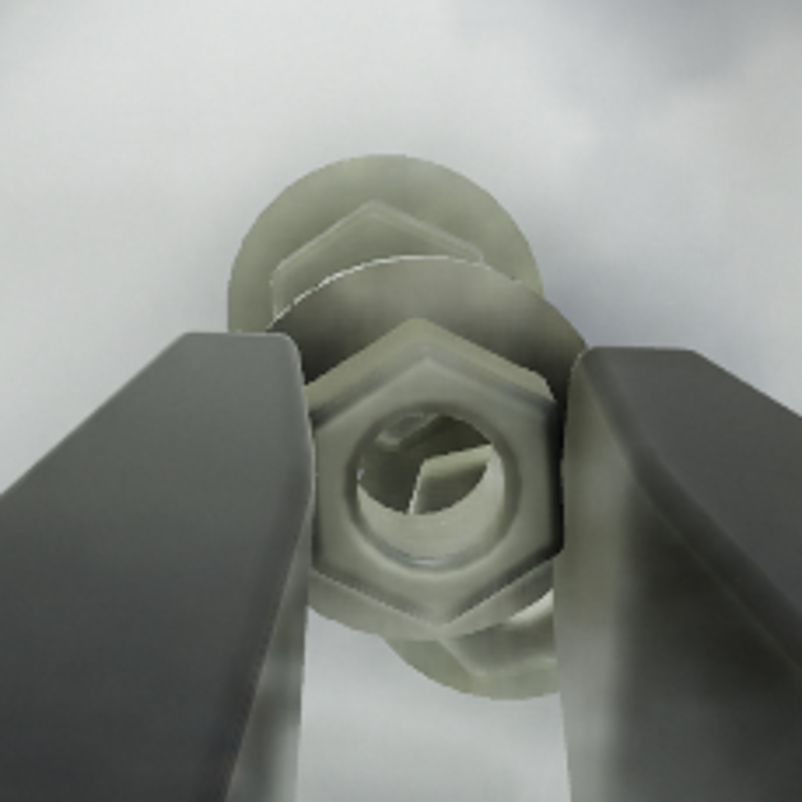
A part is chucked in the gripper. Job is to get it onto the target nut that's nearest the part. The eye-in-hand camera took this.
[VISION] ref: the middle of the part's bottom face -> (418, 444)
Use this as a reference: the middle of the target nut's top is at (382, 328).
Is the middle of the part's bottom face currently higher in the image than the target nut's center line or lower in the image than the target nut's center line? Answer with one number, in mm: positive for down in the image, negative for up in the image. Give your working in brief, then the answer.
Leading end at (418, 444), target nut at (382, 328)
Gap along the axis ≈ 21.1 mm
Pushed straight on, it lands at (429, 355)
Its miss has a component of 27.0 px down in the image
Scale that way ≈ 23.51 px/mm
Offset = 27.0 / 23.51 = 1.1 mm
Final answer: +1.1
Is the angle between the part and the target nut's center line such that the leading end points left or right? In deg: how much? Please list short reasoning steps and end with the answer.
Leading end at (418, 444)
10 mm back along its center line: (444, 531)
If it were straight, that would be at (412, 499)
The difference has a component of 31.5 px right
At about 30.86 px/mm, that's 31.5 / 30.86 = 1.0 mm
Its back end leans asin(1.0 / 10) = 6° that way, so its leading end points left
Final answer: 6 degrees left
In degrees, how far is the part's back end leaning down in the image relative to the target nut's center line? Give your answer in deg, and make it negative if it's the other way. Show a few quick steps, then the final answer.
Leading end at (418, 444)
10 mm back along its center line: (444, 531)
If it were straight, that would be at (412, 499)
The difference has a component of 32.5 px down in the image
At about 30.52 px/mm, that's 32.5 / 30.52 = 1.1 mm
Its back end leans asin(1.1 / 10) = 6° that way, so its leading end points up in the image
Final answer: +6
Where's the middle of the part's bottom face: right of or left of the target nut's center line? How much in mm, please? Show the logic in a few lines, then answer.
Leading end at (418, 444), target nut at (382, 328)
Gap along the axis ≈ 21.1 mm
Pushed straight on, it lands at (429, 355)
Its miss has a component of 46.6 px right
Scale that way ≈ 23.7 px/mm
Offset = 46.6 / 23.7 = 2.0 mm
Final answer: 2.0 mm right
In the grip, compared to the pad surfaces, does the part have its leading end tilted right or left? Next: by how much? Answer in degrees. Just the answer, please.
0 degrees
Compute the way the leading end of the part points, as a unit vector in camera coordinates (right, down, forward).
[0.00, -0.15, 0.99]
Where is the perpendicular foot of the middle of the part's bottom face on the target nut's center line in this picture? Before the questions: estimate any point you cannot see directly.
(363, 411)
